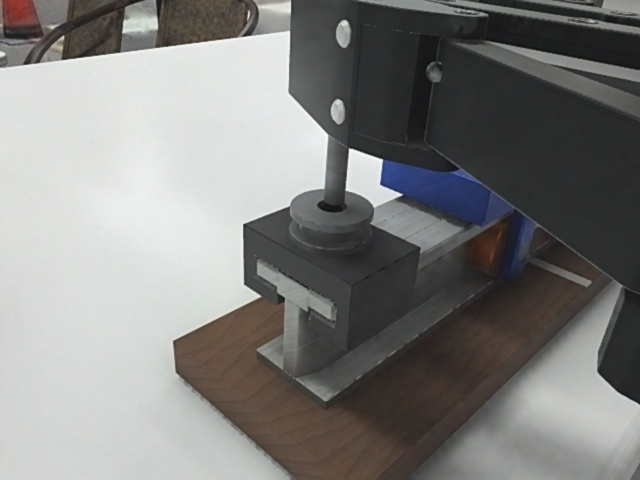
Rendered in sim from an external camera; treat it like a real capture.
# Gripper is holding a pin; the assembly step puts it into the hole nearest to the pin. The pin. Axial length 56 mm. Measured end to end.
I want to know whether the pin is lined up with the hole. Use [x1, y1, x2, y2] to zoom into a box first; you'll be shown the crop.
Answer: [290, 130, 390, 230]
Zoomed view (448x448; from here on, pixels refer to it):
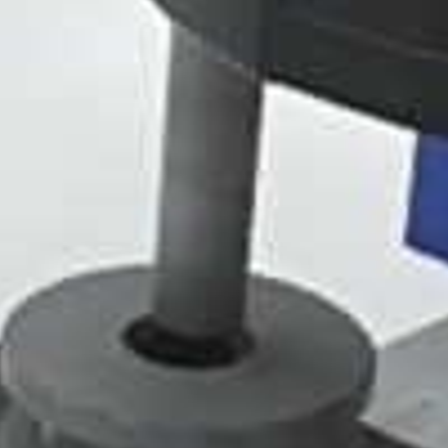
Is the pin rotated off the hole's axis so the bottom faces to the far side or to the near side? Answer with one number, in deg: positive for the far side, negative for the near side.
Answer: 0
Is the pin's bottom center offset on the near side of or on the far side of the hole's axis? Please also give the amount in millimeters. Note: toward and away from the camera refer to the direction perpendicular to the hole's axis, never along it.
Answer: 0.3 mm to the near side
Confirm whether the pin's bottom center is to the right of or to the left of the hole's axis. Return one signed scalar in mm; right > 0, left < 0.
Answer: 0.4
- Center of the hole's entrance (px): (189, 339)
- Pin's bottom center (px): (196, 327)
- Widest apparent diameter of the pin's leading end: 95 px
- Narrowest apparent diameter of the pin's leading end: 41 px
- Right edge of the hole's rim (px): (246, 343)
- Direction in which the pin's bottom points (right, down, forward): [-0.06, 0.87, 0.49]
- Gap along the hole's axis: 1.0 mm
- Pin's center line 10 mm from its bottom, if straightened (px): (207, 180)
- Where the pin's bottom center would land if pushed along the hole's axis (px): (195, 342)
